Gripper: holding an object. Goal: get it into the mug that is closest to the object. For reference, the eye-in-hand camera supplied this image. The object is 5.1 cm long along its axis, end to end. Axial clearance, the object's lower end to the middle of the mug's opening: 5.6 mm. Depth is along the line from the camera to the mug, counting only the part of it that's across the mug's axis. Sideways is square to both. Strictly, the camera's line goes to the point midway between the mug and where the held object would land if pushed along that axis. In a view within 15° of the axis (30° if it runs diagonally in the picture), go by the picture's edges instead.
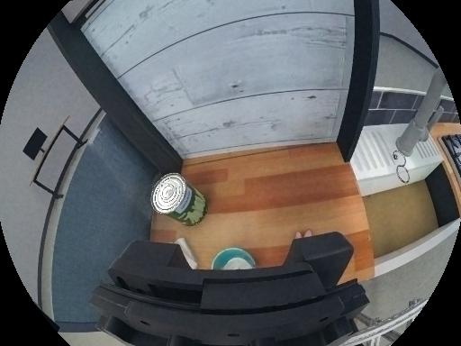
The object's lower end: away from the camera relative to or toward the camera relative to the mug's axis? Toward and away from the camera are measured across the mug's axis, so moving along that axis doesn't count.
Toward

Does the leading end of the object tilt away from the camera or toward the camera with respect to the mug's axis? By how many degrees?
Unclear from this view: somewhere between 4° toward and 31° away. I'd look again from closer, or from another side.

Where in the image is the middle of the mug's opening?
(232, 269)

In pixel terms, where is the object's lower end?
(237, 268)

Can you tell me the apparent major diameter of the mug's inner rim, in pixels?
42

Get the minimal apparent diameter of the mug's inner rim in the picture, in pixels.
41

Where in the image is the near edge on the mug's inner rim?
(254, 265)

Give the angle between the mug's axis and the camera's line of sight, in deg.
17

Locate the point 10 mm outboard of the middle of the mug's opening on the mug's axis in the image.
(230, 270)

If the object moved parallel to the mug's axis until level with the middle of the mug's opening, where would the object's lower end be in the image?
(238, 268)
